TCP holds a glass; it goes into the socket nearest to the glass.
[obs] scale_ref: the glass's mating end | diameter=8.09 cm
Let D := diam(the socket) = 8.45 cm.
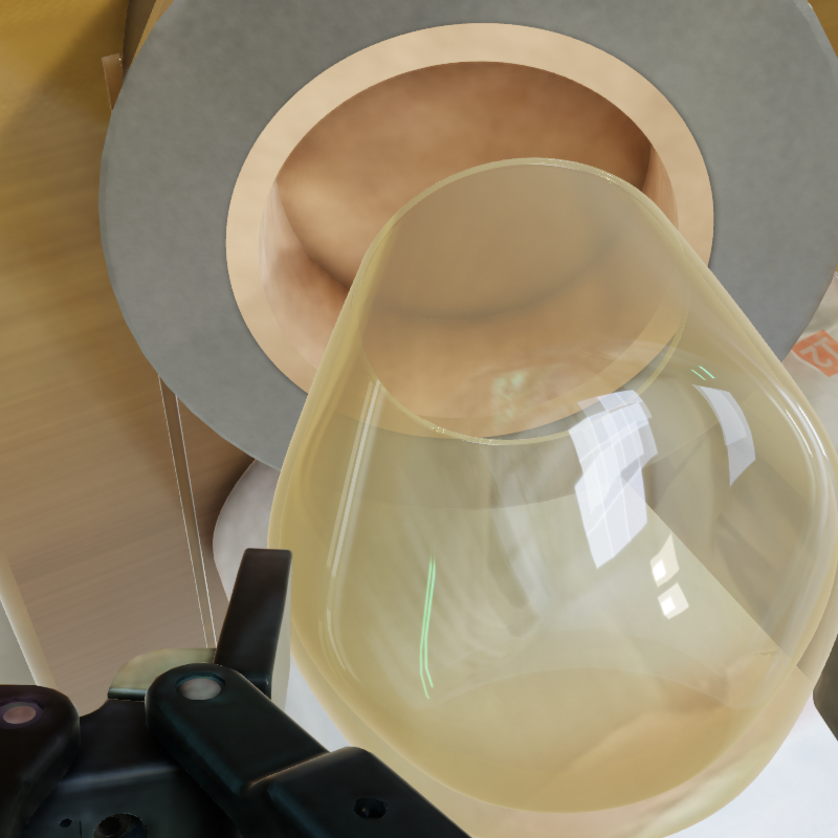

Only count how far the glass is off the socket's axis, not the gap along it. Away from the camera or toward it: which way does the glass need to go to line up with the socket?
toward
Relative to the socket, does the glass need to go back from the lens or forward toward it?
Forward toward the lens, 10 mm.
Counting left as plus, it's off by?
-10 mm
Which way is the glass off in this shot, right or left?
It's off to the right.
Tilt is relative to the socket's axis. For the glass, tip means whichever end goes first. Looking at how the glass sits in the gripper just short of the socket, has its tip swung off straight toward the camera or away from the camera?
Its tip has swung 4° away from the camera.
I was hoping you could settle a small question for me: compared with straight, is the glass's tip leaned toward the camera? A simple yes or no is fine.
No
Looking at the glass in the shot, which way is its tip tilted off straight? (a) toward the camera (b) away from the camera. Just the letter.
b
